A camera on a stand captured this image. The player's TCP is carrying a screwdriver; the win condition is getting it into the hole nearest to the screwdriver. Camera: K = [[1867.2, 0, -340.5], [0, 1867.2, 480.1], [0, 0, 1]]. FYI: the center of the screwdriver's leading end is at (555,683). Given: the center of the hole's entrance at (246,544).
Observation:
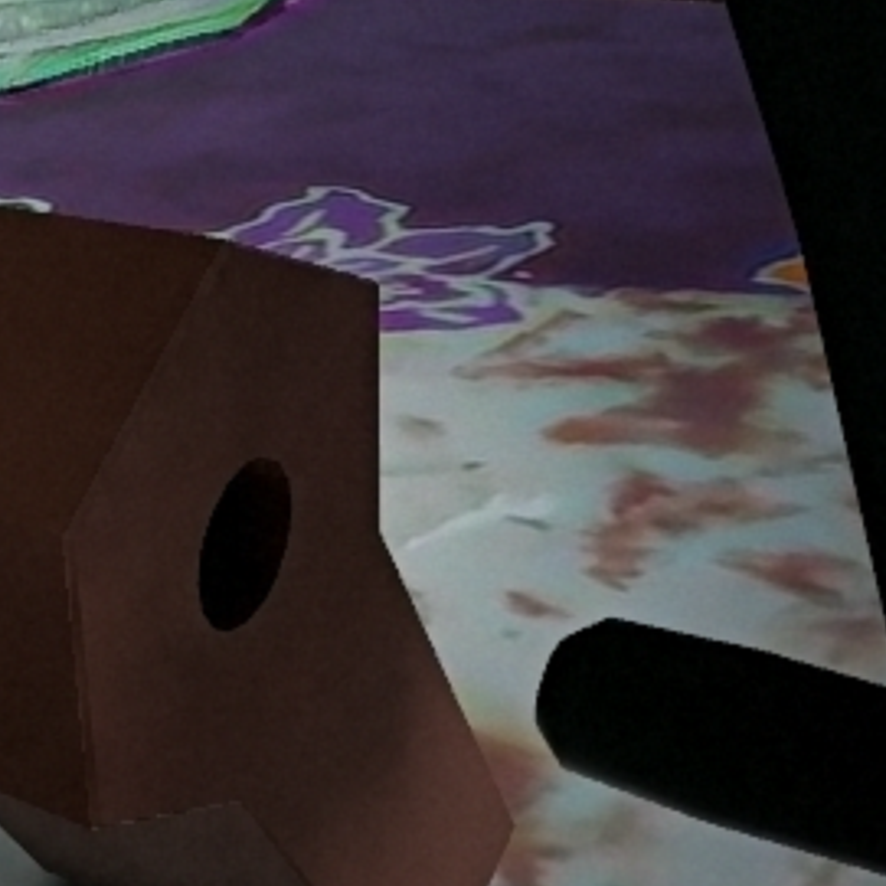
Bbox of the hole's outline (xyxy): [197, 457, 292, 630]
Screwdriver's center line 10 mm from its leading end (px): (737,737)
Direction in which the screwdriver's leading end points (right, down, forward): [-0.71, -0.23, 0.66]
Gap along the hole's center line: 25.2 mm
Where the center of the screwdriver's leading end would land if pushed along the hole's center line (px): (182,575)
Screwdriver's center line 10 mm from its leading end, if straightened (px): (736,735)

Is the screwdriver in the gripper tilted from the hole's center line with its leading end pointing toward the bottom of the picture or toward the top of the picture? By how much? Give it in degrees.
0 degrees

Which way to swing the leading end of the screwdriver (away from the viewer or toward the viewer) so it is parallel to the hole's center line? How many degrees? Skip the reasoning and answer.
1 degree away

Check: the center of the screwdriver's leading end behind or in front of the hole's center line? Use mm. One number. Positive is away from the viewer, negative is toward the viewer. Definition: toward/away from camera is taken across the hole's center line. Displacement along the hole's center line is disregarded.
-8.0

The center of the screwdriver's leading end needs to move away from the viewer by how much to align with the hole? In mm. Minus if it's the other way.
8.0
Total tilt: 1 degree
